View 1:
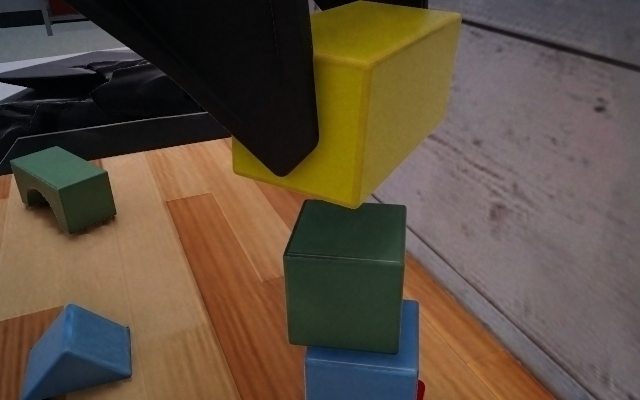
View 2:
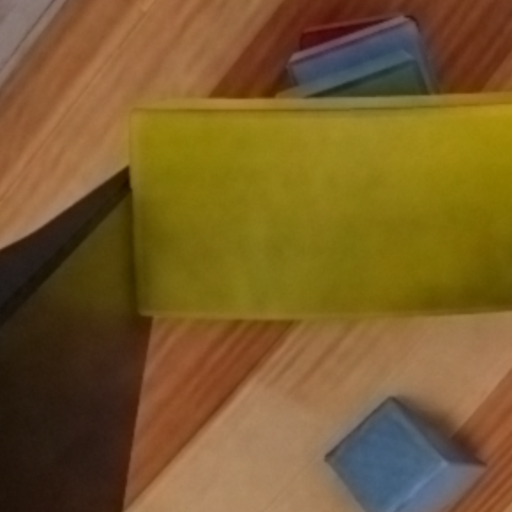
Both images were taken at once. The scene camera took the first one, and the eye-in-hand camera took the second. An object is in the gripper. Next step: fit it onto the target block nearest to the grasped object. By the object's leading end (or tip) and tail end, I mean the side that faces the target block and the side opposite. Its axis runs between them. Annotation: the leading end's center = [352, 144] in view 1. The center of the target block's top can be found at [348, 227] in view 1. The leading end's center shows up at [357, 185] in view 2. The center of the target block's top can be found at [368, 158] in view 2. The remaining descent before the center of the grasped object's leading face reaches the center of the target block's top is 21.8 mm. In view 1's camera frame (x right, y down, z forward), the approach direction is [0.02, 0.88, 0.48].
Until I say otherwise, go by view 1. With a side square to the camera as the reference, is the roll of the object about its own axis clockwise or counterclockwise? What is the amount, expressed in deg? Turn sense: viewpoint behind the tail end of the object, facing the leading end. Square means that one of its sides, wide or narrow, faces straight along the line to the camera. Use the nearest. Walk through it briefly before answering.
Across its leading end, its midline runs from [300, 131] to [409, 158]
Square to the camera, that would run from [293, 139] to [412, 149]
So it's rolled about 23° clockwise
Answer: clockwise, 23°
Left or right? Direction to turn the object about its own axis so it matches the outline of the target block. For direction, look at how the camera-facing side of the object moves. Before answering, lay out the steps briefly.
Across its leading end, its midline runs from [300, 131] to [409, 158]
Matched to the target block, that would run from [294, 138] to [412, 150]
So it's rolled about 19° left
Answer: right
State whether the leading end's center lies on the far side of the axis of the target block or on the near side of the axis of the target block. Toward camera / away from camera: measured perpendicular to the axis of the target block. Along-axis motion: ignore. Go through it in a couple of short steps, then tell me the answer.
Leading end at [352, 144], target block at [348, 227]
Gap along the axis ≈ 21.8 mm
Pushed straight on, it lands at [351, 221]
Its miss has a component of 5.3 px to the far side
Scale that way ≈ 1.99 px/mm
Offset = 5.3 / 1.99 = 2.7 mm
Answer: far side
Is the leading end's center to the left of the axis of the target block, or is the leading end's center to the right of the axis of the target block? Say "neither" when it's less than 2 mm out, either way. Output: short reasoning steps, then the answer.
Leading end at [352, 144], target block at [348, 227]
Gap along the axis ≈ 21.8 mm
Pushed straight on, it lands at [351, 221]
Its miss has a component of 2.9 px right
Scale that way ≈ 3.87 px/mm
Offset = 2.9 / 3.87 = 0.7 mm
Answer: neither
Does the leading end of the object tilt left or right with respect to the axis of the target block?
left
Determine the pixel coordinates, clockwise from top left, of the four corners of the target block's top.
[303, 197], [406, 203], [404, 263], [281, 254]
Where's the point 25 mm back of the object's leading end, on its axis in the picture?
[361, 38]
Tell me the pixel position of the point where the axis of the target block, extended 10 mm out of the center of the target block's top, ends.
[349, 192]
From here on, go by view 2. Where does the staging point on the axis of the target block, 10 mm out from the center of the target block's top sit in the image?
[371, 168]
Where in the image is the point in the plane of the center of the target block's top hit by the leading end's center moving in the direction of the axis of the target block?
[353, 161]
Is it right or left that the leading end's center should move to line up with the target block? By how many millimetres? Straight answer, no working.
right, 2.7 mm
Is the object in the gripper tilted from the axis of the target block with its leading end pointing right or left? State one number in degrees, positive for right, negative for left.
2
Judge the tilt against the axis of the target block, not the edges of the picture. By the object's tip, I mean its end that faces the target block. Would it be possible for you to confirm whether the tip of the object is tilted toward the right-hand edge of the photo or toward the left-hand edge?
It is tilted toward the right-hand edge.
